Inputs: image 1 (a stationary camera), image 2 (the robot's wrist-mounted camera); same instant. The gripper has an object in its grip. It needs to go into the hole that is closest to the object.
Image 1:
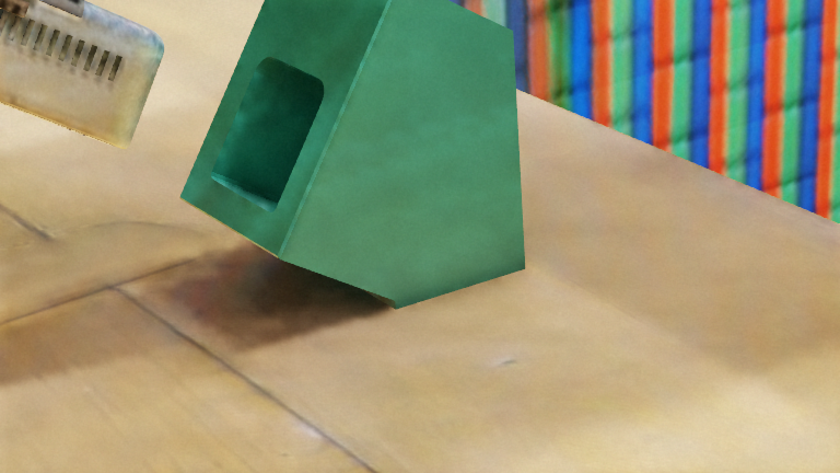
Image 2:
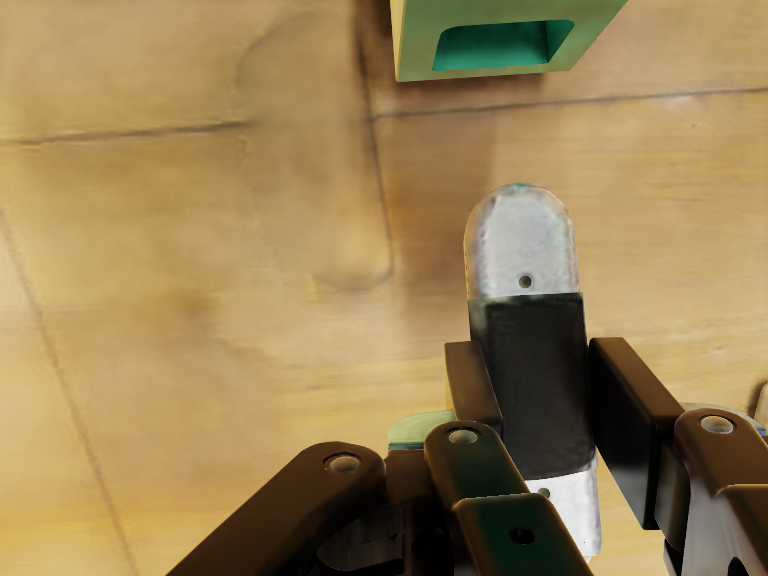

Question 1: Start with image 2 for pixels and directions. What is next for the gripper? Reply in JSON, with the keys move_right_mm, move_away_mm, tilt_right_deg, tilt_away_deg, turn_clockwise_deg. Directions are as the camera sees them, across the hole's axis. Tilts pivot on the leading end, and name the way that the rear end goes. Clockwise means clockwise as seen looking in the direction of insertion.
{"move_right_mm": -0.4, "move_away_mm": -2.6, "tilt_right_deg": -1, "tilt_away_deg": 0, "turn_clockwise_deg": 6}
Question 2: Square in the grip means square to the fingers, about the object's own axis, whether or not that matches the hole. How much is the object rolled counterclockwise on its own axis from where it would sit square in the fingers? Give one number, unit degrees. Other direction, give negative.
5
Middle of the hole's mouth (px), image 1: (267, 131)
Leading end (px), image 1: (140, 94)
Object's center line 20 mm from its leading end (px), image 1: (56, 60)
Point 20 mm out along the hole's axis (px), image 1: (190, 100)
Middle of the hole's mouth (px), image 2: (499, 47)
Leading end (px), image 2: (512, 189)
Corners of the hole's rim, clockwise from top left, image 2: (441, 27), (580, 18), (547, 63), (431, 71)
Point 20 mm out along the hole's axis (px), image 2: (506, 135)
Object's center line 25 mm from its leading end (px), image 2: (521, 298)
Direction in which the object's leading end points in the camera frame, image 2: [-0.08, -1.00, 0.03]
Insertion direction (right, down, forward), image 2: [-0.07, -1.00, 0.03]
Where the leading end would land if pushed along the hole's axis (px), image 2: (501, 50)
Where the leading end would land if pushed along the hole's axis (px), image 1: (265, 143)
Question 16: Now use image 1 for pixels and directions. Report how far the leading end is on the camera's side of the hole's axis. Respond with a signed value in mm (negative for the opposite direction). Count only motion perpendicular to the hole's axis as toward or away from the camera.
0.8
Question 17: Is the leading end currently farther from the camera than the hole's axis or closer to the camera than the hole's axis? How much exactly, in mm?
0.8 mm closer
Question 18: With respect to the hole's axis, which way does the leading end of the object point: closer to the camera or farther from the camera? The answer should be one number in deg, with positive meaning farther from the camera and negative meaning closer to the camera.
1
